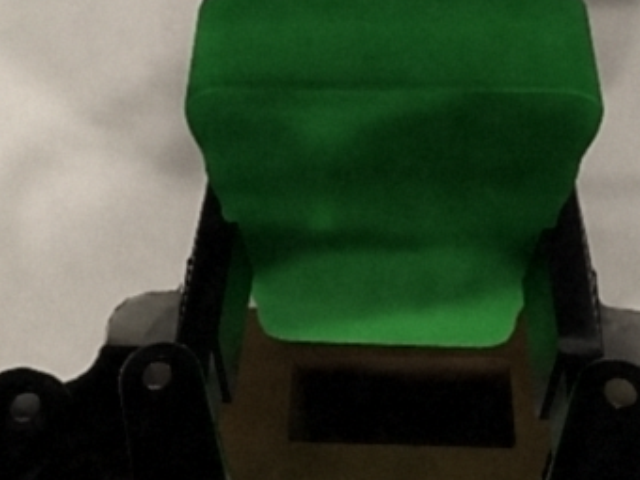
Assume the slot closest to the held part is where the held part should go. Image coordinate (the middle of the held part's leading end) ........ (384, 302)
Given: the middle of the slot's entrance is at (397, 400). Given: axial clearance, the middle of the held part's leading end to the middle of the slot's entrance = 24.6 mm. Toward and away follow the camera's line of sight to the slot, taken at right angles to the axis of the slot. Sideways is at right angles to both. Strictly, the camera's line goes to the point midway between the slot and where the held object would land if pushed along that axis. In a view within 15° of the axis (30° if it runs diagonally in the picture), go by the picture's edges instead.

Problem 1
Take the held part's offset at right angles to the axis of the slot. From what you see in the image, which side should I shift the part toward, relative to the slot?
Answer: The left
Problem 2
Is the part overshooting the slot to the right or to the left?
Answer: right
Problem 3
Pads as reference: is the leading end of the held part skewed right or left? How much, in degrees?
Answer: 0°
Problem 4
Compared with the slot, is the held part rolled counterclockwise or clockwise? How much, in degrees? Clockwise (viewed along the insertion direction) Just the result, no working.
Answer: 1° counterclockwise
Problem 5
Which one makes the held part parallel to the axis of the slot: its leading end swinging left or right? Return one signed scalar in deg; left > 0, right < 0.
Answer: -9
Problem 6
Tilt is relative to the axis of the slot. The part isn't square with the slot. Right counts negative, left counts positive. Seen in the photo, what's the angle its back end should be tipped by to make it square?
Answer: 9°
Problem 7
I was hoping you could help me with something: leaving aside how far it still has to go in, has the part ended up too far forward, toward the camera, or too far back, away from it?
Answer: back
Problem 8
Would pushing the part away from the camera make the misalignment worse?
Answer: Yes
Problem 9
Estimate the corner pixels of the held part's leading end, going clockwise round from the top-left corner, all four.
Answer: (284, 258), (487, 263), (491, 348), (277, 341)
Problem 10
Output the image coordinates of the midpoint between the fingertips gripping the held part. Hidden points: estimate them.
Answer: (385, 190)
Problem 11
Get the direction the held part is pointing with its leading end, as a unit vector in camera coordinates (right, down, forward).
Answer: [0.09, 0.48, 0.87]
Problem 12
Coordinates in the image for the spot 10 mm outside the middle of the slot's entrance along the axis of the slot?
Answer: (392, 390)
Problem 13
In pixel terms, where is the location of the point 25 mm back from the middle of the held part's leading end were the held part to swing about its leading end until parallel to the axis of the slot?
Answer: (366, 263)
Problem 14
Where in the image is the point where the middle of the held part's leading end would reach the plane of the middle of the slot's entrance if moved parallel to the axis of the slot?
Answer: (398, 332)
